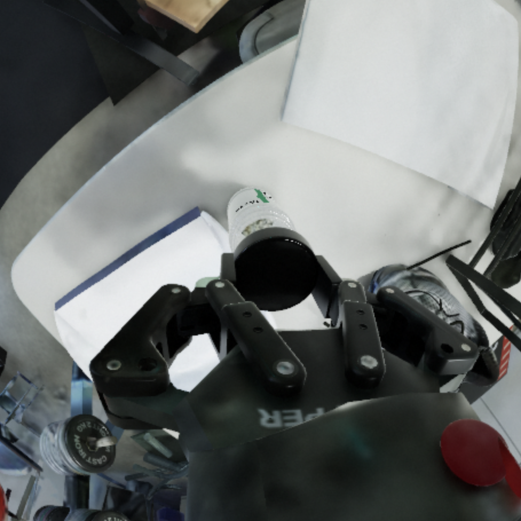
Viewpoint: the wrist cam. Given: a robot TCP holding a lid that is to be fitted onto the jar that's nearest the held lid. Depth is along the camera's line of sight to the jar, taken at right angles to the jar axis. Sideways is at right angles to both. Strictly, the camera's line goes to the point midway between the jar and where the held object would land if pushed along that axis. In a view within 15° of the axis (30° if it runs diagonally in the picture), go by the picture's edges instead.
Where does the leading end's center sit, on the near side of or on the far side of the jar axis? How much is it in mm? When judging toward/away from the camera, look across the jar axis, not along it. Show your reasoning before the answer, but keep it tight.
Leading end at [273, 265], jar at [266, 246]
Gap along the axis ≈ 20.9 mm
Pushed straight on, it lands at [268, 252]
Its miss has a component of 6.4 px to the far side
Scale that way ≈ 1.42 px/mm
Offset = 6.4 / 1.42 = 4.5 mm
So: 4.5 mm to the far side
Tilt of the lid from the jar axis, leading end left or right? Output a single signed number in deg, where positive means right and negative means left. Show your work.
Leading end at [273, 265]
10 mm back along its center line: [275, 274]
If it were straight, that would be at [275, 273]
The difference has a component of 1.4 px left
At about 1.79 px/mm, that's 1.4 / 1.79 = 0.8 mm
Its back end leans asin(0.8 / 10) = 5° that way, so its leading end points right
So: 5
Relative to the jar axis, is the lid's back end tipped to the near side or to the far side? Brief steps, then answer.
Leading end at [273, 265]
10 mm back along its center line: [275, 274]
If it were straight, that would be at [275, 273]
The difference has a component of 1.6 px to the far side
At about 1.58 px/mm, that's 1.6 / 1.58 = 1.0 mm
Its back end leans asin(1.0 / 10) = 6° that way, so its leading end points to the near side
So: far side
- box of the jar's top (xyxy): [233, 214, 297, 276]
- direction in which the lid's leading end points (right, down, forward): [0.02, -0.49, 0.87]
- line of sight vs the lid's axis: 32°
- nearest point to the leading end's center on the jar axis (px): [270, 259]
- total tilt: 7°
